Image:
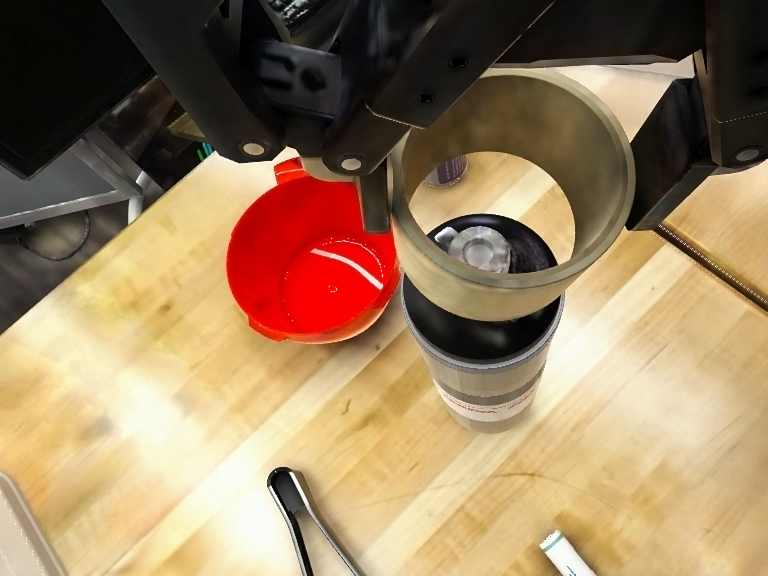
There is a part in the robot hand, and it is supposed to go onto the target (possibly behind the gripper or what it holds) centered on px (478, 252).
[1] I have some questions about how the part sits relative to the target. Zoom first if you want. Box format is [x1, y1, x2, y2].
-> [390, 90, 660, 360]
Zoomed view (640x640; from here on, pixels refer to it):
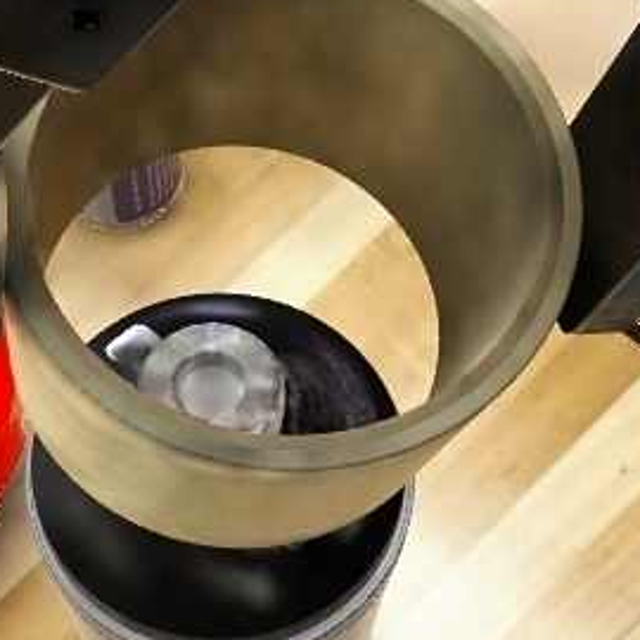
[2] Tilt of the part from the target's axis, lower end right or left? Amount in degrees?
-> 6° left
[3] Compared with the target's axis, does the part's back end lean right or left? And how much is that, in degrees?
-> 6° right
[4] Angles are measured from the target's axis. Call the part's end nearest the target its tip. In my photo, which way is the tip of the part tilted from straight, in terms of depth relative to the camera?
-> Away from the camera
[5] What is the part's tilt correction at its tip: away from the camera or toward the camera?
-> The tip needs 7° toward the camera.
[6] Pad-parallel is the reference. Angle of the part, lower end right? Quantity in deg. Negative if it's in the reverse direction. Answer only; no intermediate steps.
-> 2
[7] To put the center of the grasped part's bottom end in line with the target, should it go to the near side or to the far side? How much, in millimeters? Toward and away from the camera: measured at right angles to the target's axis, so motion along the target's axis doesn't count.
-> 3.4 mm to the far side
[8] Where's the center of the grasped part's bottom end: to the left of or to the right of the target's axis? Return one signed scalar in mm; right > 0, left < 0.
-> 4.0
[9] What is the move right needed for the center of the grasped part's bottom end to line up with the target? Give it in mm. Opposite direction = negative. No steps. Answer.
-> -4.0
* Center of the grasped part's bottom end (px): (234, 327)
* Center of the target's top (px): (209, 385)
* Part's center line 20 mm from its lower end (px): (251, 275)
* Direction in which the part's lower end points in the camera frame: [0.06, 0.24, 0.97]
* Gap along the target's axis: 27.2 mm
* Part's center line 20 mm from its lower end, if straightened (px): (233, 257)
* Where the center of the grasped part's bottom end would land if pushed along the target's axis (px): (235, 403)
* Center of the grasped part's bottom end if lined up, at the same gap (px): (205, 307)
